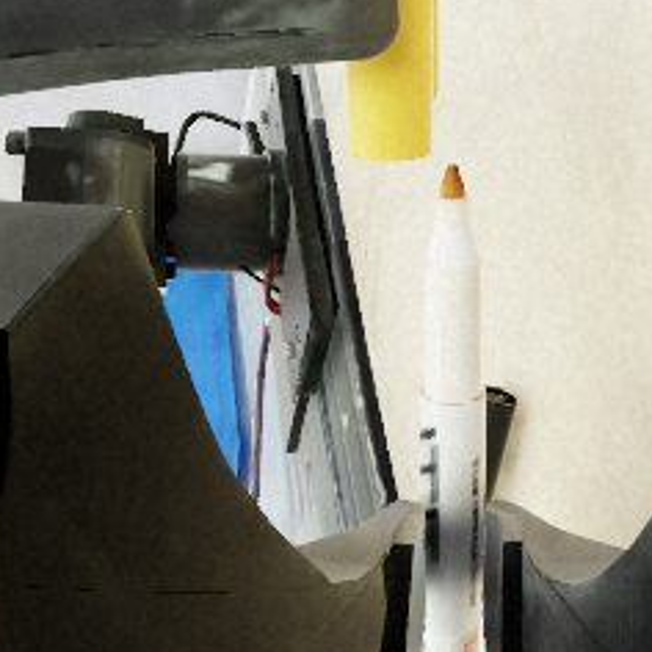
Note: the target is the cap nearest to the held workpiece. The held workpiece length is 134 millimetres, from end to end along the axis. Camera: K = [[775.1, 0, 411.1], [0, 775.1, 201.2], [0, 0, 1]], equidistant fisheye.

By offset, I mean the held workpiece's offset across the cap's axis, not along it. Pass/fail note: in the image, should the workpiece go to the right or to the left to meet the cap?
To the left

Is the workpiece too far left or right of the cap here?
right
